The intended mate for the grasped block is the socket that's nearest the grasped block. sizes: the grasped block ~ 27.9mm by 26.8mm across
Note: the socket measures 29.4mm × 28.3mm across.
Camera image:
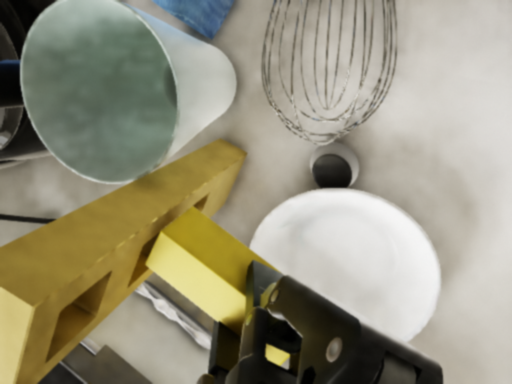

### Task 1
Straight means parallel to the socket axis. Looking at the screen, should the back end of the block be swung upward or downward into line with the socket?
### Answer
upward
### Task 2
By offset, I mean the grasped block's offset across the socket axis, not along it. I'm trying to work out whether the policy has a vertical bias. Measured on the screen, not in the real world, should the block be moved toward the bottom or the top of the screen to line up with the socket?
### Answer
Bottom
